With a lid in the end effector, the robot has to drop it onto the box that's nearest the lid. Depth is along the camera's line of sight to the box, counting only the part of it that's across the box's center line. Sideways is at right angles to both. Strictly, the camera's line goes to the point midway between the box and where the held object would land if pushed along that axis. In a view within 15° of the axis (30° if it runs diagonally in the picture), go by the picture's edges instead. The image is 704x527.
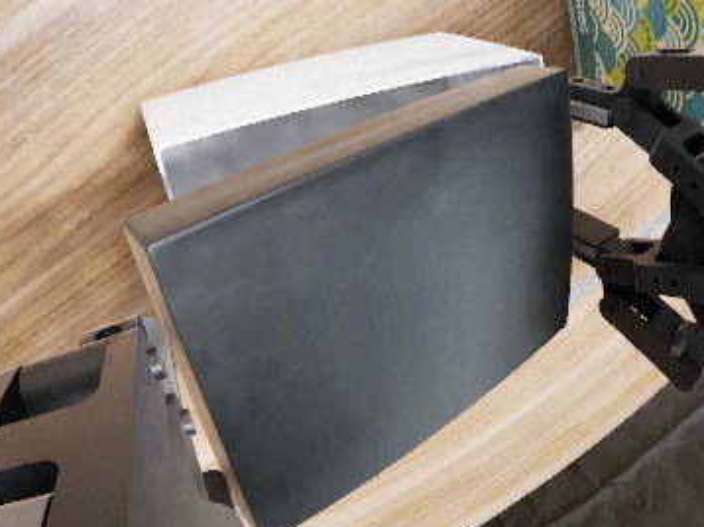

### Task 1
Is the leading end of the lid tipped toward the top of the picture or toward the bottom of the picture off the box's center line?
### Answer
Down
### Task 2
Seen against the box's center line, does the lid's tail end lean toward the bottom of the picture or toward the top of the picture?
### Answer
Up
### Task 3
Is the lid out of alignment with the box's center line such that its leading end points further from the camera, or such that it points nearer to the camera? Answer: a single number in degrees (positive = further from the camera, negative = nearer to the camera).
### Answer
-5
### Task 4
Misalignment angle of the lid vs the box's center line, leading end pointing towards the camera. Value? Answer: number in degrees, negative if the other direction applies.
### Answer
+5
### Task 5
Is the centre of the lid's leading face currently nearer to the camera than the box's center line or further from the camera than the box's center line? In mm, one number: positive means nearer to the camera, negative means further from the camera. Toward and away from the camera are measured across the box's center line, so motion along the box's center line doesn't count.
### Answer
+3.7
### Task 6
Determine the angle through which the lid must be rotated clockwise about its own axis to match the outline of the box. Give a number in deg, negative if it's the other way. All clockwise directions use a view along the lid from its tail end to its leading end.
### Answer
+1
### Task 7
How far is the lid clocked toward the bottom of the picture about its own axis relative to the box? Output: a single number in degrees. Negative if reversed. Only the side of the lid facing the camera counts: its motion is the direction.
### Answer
+1
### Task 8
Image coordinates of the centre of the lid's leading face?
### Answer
(397, 279)
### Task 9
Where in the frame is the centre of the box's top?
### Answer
(390, 225)
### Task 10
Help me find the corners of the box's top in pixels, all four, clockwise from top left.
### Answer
(151, 146), (542, 53), (536, 281), (227, 388)
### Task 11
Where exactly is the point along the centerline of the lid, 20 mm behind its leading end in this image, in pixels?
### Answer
(438, 299)
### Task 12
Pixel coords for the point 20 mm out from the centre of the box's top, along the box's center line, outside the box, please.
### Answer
(414, 248)
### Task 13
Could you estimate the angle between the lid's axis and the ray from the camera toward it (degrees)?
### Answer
48°
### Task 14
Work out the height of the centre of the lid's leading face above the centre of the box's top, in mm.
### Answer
29.9 mm
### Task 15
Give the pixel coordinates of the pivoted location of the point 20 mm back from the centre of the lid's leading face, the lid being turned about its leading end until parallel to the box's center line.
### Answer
(425, 310)
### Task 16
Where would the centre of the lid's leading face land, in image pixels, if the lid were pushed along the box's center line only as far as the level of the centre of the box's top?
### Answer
(363, 240)
